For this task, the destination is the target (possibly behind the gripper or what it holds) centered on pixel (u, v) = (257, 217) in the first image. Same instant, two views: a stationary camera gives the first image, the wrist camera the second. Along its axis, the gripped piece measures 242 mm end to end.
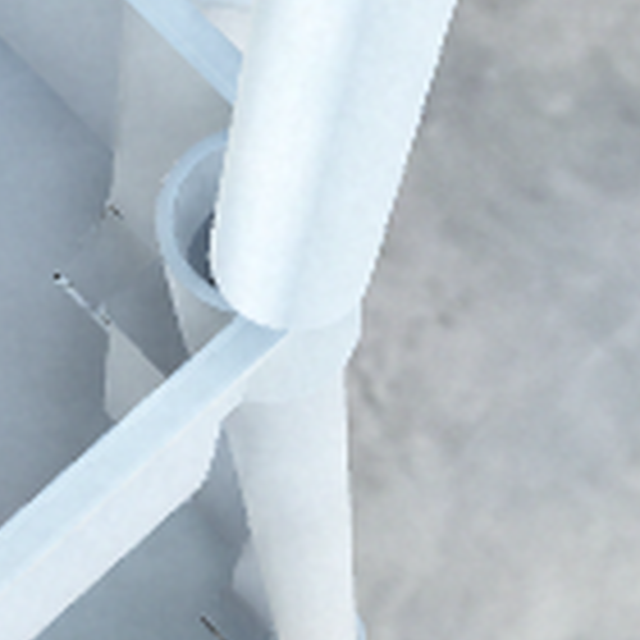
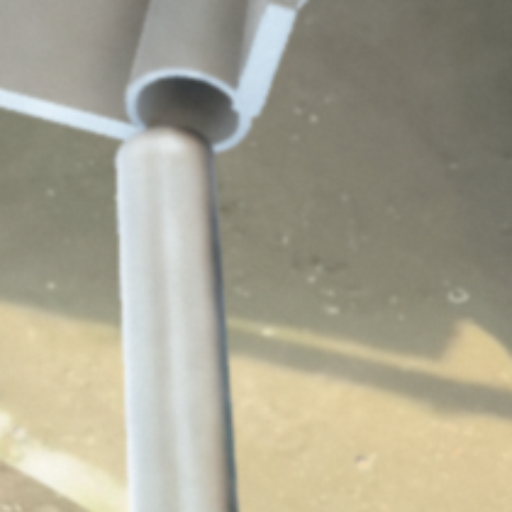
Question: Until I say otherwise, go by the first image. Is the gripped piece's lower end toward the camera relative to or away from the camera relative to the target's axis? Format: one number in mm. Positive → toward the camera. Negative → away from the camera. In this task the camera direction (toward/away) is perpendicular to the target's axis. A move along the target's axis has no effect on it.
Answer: 5.6
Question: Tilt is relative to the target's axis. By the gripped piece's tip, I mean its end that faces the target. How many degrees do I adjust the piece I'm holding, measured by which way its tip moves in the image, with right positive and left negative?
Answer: 10°
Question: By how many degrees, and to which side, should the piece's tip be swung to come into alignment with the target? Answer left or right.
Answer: 10 degrees, right
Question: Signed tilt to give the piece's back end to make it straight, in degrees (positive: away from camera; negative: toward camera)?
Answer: -10°
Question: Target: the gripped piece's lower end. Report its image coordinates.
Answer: (290, 260)
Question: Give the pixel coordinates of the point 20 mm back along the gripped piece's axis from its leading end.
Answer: (318, 143)
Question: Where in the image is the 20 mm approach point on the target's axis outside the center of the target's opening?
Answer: (246, 138)
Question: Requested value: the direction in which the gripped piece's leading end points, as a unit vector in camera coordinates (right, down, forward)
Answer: [-0.21, 0.43, 0.88]
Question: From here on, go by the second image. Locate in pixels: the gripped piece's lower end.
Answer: (165, 156)
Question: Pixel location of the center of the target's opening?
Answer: (187, 112)
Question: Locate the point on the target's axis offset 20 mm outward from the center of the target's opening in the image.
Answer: (160, 223)
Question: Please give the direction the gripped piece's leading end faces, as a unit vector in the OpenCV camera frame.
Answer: [-0.02, -0.88, 0.48]
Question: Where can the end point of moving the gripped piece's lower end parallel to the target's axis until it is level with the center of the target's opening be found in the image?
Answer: (170, 135)
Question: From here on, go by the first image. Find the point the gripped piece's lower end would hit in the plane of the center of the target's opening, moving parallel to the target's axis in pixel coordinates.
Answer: (291, 273)
